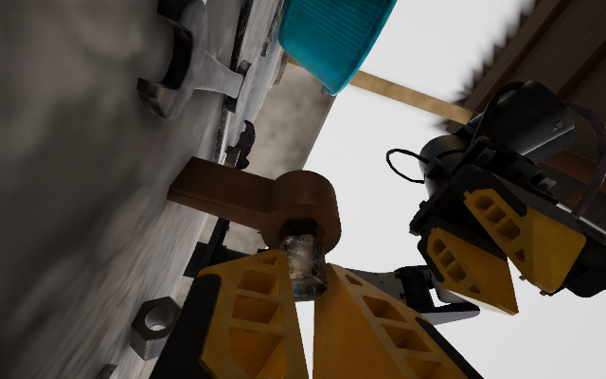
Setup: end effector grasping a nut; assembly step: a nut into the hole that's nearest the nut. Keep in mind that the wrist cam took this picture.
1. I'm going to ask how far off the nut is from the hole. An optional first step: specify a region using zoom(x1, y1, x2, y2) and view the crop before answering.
zoom(240, 190, 360, 310)
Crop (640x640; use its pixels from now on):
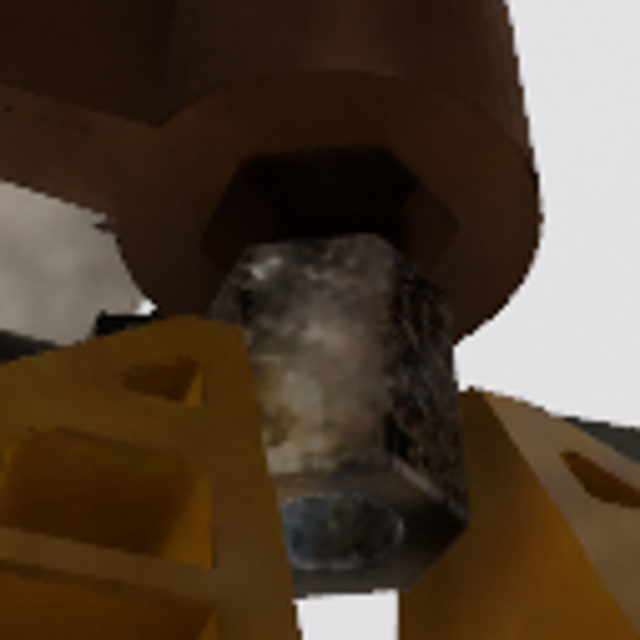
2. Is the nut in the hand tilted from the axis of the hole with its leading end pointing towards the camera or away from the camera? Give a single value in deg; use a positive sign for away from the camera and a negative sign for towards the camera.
-4
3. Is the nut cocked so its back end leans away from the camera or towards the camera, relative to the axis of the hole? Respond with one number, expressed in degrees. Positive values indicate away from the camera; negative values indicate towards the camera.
4
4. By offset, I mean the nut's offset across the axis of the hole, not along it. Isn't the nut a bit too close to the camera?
No
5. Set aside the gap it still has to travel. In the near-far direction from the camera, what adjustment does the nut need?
Move it nearer the camera.
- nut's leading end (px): (326, 311)
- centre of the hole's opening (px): (328, 236)
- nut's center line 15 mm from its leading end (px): (328, 485)
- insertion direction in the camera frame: [0.00, -0.58, 0.81]
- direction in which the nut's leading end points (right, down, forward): [-0.02, -0.64, 0.77]
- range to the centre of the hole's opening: 10.8 cm
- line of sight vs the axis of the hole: 46°
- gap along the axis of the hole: 2.5 mm
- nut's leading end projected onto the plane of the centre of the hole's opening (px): (326, 286)
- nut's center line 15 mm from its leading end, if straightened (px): (324, 476)
